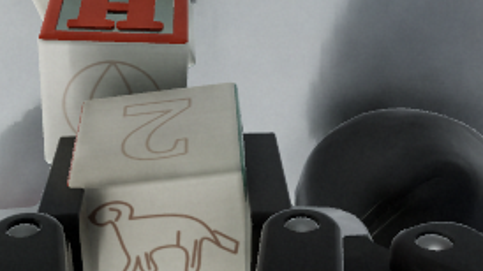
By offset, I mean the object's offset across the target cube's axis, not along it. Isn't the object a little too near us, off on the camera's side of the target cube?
No

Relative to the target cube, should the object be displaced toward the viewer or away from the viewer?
Toward the viewer

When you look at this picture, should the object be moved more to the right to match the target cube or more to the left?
left

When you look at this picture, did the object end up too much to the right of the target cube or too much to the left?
right

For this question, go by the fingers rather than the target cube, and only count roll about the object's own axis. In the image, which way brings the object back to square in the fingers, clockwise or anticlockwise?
clockwise

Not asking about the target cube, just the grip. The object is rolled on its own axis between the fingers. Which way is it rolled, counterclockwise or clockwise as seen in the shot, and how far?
Counterclockwise, 7°

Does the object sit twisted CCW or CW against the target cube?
It sits twisted 10° CCW.

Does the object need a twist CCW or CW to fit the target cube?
It needs a 10° twist CW.
